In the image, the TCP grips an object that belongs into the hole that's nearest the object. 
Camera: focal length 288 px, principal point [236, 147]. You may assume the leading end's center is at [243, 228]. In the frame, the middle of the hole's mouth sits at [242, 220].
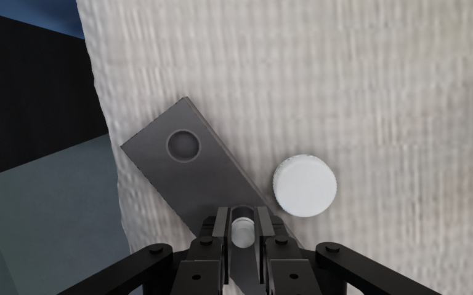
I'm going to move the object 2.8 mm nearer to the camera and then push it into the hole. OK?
Not yet. That move goes the wrong way. Shift the object 2.8 mm further from the camera. Then push it straight in.
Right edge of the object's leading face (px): [255, 228]
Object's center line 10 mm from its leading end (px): [243, 237]
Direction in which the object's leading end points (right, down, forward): [0.02, -0.22, 0.97]
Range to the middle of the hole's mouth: 18.4 cm
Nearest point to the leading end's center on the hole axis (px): [242, 232]
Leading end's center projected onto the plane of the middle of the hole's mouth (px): [243, 215]
